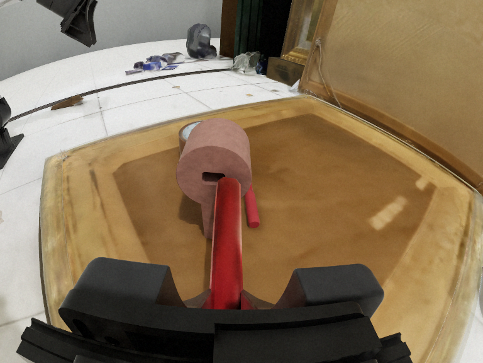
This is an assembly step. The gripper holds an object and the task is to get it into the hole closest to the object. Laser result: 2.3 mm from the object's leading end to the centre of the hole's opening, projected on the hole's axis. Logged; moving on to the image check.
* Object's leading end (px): x=228, y=181
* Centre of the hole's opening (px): x=213, y=179
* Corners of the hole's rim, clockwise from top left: x=201, y=171, x=225, y=173, x=224, y=186, x=201, y=184
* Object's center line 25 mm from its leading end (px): x=227, y=202
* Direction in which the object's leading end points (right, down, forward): [-0.01, -0.70, 0.71]
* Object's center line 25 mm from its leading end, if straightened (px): x=227, y=200
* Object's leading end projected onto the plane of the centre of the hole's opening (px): x=228, y=180

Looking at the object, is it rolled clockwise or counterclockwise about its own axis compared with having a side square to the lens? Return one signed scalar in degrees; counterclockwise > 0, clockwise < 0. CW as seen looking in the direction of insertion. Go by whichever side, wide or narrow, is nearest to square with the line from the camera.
-10

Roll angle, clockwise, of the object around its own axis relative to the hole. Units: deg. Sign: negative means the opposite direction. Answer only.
7

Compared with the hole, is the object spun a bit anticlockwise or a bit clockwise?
clockwise

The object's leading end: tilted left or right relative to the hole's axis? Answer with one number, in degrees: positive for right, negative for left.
-1

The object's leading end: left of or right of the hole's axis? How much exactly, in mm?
14.2 mm right

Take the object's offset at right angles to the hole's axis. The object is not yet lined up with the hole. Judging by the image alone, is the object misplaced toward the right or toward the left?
Toward the right

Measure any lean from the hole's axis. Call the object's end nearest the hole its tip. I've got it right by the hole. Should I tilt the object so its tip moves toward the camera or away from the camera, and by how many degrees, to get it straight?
Tip away from the camera, 7°

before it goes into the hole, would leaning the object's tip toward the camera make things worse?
yes

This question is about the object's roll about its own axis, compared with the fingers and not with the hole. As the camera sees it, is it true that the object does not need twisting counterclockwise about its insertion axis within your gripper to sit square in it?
No

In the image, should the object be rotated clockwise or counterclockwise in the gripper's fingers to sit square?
counterclockwise
